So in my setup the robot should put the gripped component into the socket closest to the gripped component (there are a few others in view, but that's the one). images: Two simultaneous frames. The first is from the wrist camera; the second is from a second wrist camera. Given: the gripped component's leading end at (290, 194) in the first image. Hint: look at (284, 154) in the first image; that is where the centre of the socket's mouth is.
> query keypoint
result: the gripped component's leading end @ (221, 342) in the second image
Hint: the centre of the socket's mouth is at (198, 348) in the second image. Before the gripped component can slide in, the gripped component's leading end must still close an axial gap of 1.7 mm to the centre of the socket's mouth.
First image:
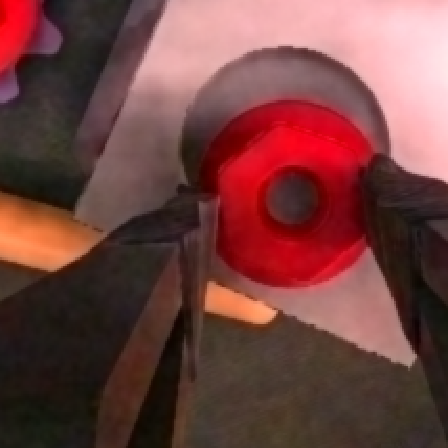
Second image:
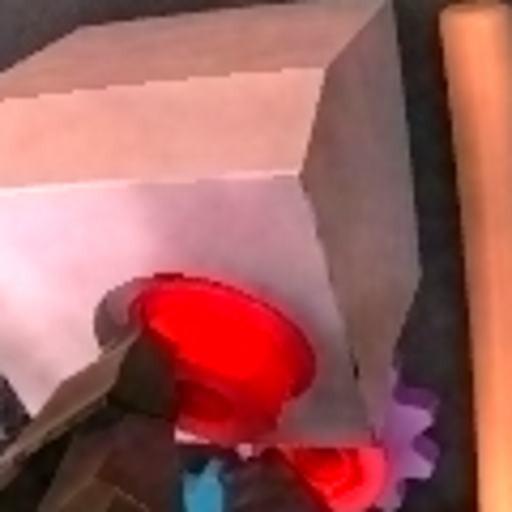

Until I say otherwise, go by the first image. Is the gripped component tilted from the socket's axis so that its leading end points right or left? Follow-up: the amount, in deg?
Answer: 0°

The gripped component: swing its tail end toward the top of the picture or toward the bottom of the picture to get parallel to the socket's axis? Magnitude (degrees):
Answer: 6° down

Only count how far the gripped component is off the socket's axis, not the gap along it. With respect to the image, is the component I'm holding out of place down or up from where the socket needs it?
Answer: down

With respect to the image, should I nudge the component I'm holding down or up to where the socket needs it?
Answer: up
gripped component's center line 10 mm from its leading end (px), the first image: (292, 201)
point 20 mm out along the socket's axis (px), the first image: (288, 176)
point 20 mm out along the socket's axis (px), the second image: (170, 441)
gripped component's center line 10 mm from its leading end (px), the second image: (203, 389)
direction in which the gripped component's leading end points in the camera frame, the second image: [0.32, -0.82, 0.48]
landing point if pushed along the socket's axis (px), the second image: (223, 334)
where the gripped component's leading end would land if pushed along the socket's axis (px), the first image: (289, 192)
